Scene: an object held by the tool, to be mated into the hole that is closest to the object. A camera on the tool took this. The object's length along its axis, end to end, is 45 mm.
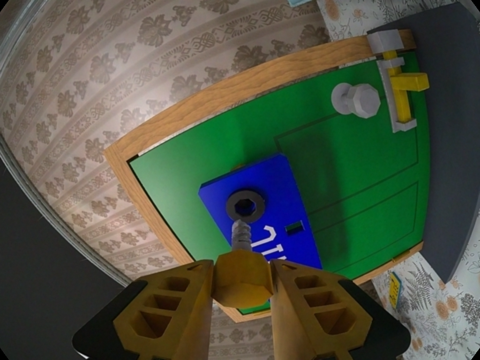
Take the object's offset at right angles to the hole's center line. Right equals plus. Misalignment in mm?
-2.7 mm
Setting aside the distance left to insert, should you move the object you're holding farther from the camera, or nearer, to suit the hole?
Nearer
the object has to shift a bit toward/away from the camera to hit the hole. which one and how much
toward, 3.2 mm
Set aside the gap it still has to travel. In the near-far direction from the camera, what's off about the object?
It's too far from the camera.
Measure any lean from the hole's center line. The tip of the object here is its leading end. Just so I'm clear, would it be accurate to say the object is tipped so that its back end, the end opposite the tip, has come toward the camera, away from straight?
No
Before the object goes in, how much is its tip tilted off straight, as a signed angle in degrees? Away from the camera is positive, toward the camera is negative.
-6.1°
